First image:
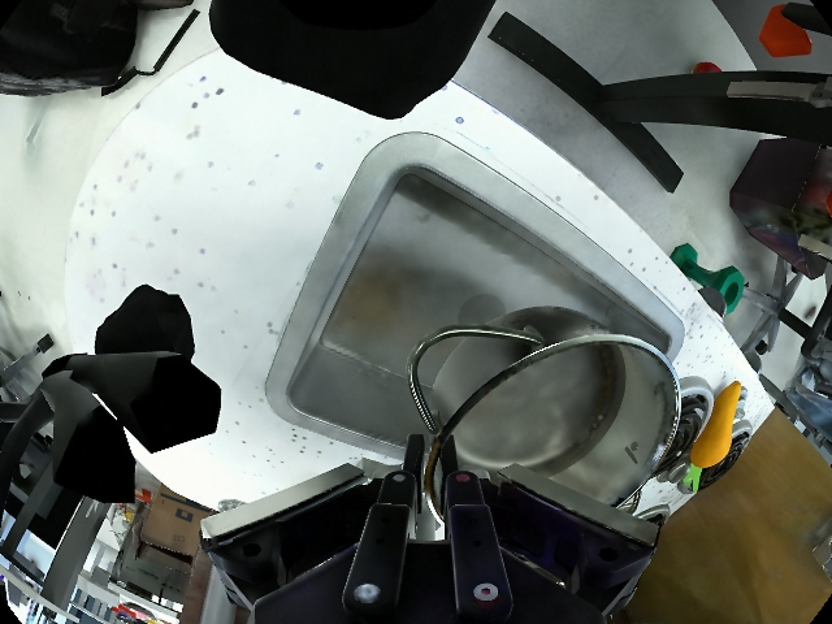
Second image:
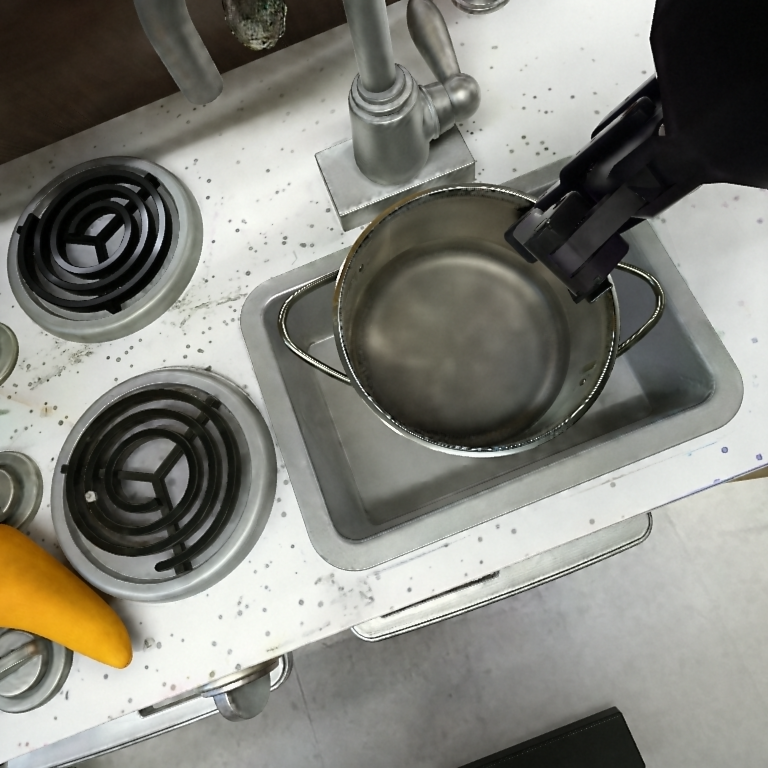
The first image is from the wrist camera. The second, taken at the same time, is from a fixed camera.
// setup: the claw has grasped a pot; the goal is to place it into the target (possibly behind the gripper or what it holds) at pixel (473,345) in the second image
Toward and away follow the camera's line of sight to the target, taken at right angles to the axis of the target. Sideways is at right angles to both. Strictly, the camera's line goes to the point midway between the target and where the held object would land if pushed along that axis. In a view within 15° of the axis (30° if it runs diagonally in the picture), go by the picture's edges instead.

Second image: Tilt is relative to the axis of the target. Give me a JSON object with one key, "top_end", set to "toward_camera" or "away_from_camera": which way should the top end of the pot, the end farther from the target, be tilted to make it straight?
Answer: {"top_end": "away_from_camera"}
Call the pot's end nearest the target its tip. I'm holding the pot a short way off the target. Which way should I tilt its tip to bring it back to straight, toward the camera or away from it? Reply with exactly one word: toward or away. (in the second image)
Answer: toward
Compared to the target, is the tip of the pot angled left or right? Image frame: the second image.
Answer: Left.
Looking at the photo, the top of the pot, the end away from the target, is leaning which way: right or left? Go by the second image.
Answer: right
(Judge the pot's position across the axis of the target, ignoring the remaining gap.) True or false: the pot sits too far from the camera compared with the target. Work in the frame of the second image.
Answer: False
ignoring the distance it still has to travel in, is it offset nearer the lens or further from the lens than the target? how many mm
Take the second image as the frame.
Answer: nearer the lens, 6.5 mm
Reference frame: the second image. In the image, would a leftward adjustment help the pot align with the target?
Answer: No
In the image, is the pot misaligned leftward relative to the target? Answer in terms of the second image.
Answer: Yes
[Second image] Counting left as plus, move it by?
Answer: -9.6 mm
